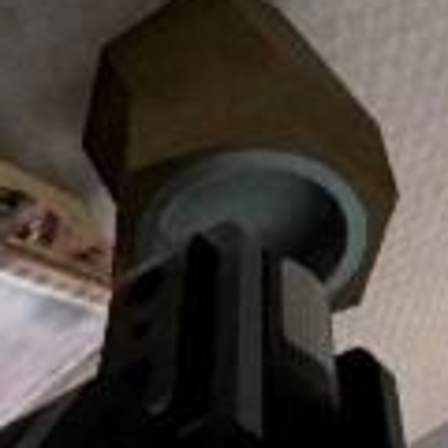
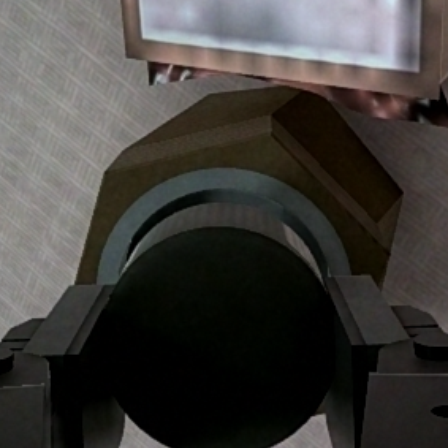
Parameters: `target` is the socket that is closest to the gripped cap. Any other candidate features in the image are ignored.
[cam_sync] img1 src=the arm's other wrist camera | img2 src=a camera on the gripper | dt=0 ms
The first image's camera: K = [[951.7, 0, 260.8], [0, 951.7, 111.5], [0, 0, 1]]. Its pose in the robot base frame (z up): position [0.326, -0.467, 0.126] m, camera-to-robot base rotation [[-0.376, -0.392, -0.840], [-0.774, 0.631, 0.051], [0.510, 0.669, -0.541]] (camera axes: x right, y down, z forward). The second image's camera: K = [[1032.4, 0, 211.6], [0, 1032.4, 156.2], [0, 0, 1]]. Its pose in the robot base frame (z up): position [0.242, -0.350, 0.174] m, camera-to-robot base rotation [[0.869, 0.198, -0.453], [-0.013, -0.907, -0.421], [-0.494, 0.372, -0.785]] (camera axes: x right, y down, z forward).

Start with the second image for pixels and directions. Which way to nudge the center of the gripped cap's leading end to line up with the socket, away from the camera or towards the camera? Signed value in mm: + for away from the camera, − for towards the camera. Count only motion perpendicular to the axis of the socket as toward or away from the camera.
3.4

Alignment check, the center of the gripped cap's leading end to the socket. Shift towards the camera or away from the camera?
Away

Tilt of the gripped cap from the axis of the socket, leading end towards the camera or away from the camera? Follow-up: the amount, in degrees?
4° away

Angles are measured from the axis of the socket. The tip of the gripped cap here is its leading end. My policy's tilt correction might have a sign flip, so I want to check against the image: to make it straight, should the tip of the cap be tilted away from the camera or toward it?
The tip should be tilted toward the camera.

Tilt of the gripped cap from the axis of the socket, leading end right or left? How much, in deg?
1° left

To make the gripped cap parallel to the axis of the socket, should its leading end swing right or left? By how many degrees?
1° right
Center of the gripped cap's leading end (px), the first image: (240, 311)
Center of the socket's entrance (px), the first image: (252, 242)
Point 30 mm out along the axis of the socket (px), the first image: (264, 373)
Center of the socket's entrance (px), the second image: (223, 294)
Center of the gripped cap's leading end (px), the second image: (221, 302)
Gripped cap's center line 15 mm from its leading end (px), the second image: (220, 329)
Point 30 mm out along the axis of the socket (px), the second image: (214, 359)
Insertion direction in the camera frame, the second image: [0.05, -0.17, 0.98]
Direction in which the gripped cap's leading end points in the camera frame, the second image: [0.03, -0.10, 0.99]
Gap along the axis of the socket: 15.2 mm
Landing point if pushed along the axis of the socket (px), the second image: (225, 274)
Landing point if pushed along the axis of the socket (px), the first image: (236, 249)

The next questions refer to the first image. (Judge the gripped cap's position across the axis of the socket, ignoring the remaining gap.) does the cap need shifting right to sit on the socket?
yes

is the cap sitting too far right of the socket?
no
